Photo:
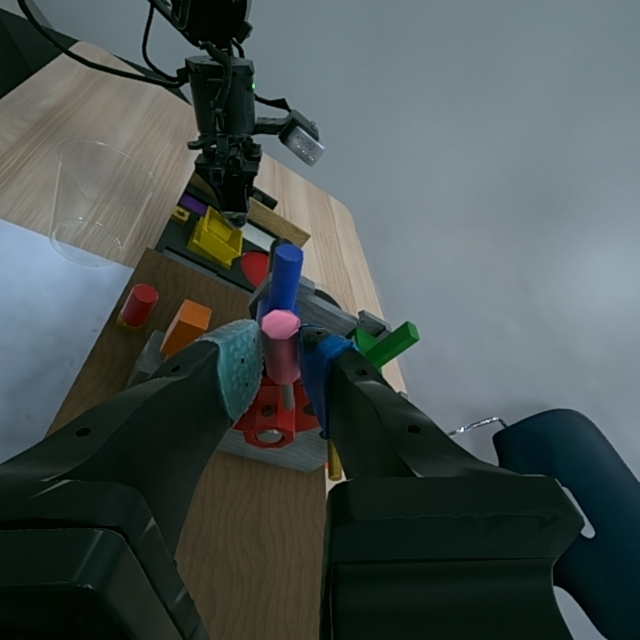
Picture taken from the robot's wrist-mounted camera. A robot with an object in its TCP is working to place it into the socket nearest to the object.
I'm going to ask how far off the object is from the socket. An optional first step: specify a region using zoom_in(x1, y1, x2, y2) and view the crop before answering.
zoom_in(250, 360, 350, 460)
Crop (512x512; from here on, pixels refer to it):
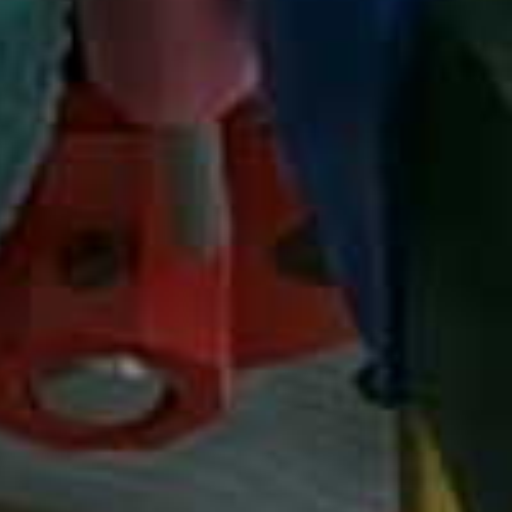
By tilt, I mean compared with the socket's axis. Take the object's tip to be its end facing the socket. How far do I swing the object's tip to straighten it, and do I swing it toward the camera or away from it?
5°, toward the camera
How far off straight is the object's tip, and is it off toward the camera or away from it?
5°, away from the camera
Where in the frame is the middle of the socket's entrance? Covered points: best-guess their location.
[87, 261]
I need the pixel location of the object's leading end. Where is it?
[195, 243]
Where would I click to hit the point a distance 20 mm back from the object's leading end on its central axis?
[184, 126]
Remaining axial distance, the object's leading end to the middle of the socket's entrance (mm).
1.3 mm
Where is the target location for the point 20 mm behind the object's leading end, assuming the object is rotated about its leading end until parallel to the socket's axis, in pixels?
[177, 108]
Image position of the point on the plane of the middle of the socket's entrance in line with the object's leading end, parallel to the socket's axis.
[196, 250]
